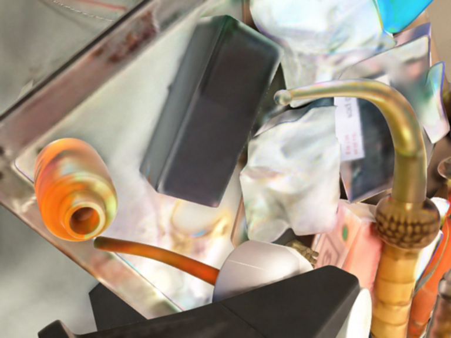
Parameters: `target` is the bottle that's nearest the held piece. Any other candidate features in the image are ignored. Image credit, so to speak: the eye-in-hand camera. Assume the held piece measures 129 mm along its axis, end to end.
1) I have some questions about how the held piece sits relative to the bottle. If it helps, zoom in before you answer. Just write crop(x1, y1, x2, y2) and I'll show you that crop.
crop(40, 180, 160, 300)
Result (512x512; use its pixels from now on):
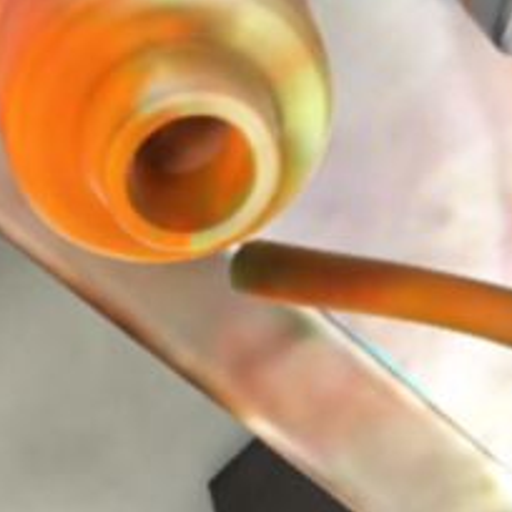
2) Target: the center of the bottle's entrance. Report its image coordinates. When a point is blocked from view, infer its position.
(193, 173)
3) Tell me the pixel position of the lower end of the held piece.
(251, 267)
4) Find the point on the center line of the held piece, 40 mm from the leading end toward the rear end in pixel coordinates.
(484, 335)
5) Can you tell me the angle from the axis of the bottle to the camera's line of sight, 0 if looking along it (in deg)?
24°
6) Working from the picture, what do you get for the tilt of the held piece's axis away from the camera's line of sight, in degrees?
36°
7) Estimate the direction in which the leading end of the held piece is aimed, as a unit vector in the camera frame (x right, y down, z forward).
[-0.79, -0.06, 0.61]
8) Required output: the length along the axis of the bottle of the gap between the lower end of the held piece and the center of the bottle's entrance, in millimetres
11.7 mm
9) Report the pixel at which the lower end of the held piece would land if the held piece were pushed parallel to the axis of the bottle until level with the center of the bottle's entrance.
(236, 225)
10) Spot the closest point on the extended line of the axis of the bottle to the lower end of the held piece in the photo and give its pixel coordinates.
(205, 212)
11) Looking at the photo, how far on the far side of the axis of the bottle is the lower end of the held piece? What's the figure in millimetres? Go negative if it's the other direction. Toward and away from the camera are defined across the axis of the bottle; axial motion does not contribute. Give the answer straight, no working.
8.5
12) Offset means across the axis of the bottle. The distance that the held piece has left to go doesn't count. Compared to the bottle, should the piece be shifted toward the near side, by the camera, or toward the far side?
Toward the near side, 8.5 mm.
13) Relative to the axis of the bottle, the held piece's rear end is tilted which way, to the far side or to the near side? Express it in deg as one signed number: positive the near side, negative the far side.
3
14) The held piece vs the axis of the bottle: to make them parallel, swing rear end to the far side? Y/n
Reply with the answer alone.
Yes
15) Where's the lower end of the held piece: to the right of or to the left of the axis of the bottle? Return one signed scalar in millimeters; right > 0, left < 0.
2.8
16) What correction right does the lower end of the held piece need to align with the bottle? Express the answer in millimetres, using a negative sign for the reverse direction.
-2.8
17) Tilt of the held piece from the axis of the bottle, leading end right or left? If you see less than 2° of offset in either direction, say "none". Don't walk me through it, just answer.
Left
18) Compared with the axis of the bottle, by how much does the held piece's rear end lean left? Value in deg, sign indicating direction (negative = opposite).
-28
